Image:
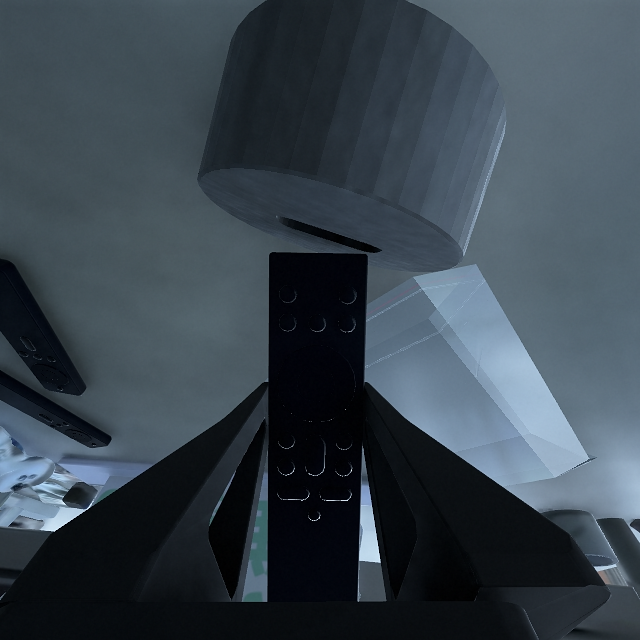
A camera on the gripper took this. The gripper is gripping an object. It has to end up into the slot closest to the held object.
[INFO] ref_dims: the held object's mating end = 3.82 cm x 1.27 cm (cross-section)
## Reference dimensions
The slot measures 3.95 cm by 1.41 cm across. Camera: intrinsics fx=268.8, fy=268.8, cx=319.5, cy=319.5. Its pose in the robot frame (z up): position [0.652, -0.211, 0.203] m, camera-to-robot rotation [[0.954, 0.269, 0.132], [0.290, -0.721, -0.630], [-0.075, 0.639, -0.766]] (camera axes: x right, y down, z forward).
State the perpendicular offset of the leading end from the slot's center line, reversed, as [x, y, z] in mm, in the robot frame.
[1.3, 4.4, 6.3]
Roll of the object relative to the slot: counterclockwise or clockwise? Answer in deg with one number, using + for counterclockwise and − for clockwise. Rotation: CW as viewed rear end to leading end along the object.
6
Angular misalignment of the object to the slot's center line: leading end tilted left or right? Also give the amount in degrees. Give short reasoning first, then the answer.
Leading end at [318, 254]
50 mm back along its center line: [316, 377]
If it were straight, that would be at [284, 372]
The difference has a component of 31.7 px right
At about 2.41 px/mm, that's 31.7 / 2.41 = 13.2 mm
Its rear end leans asin(13.2 / 50) = 15° that way, so its leading end points left
=> left, 15°
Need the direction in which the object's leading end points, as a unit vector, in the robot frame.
[-0.26, 0.77, -0.58]
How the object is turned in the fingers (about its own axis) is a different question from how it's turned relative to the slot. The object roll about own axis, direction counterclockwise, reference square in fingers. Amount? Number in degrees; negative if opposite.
0
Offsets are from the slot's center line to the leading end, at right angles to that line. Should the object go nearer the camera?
Yes
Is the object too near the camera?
No
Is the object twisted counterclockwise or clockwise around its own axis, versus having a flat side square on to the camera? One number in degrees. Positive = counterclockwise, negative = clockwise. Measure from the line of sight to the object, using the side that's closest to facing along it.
1
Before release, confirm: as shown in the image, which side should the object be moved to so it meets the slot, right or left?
Right
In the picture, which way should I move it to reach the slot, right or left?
right
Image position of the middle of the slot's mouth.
[329, 236]
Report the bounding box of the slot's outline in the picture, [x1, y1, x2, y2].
[276, 215, 382, 252]
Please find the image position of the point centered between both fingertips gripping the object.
[316, 393]
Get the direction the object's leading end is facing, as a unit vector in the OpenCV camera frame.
[0.02, -1.00, -0.08]
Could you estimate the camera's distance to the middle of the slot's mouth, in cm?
10.4 cm
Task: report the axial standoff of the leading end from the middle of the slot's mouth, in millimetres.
6.4 mm
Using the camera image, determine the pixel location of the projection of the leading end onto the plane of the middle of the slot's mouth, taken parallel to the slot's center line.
[323, 238]
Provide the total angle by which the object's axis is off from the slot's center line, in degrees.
15°
